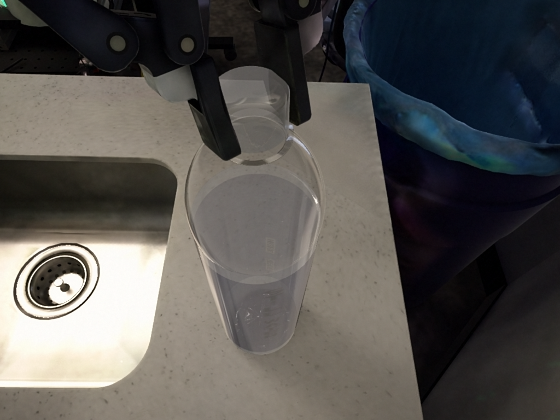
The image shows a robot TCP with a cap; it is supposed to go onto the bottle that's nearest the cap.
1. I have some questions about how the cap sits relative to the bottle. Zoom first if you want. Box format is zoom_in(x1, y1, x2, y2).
zoom_in(150, 30, 330, 210)
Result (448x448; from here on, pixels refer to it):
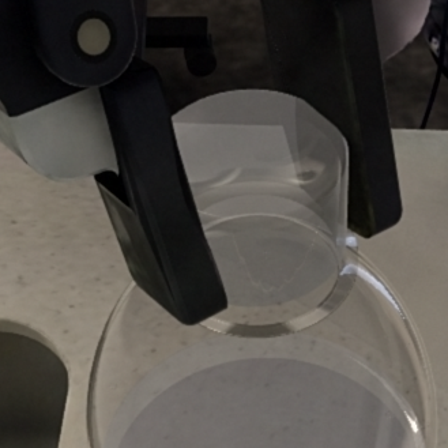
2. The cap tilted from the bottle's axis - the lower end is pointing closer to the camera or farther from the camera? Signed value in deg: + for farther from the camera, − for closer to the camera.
-1
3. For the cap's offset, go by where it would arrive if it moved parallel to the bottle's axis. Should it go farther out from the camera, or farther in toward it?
Farther in toward the camera, 1.9 mm.
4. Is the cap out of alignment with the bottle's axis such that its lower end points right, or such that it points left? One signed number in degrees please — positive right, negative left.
2
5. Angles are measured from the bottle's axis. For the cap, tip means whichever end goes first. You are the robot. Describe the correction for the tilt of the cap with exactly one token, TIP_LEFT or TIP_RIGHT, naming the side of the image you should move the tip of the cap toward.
TIP_LEFT
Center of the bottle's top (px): (257, 250)
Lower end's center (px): (255, 237)
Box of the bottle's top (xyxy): [154, 178, 358, 330]
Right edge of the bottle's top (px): (359, 247)
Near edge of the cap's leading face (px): (258, 306)
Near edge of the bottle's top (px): (260, 330)
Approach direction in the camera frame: [-0.03, 0.53, 0.85]
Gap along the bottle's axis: 0.9 mm
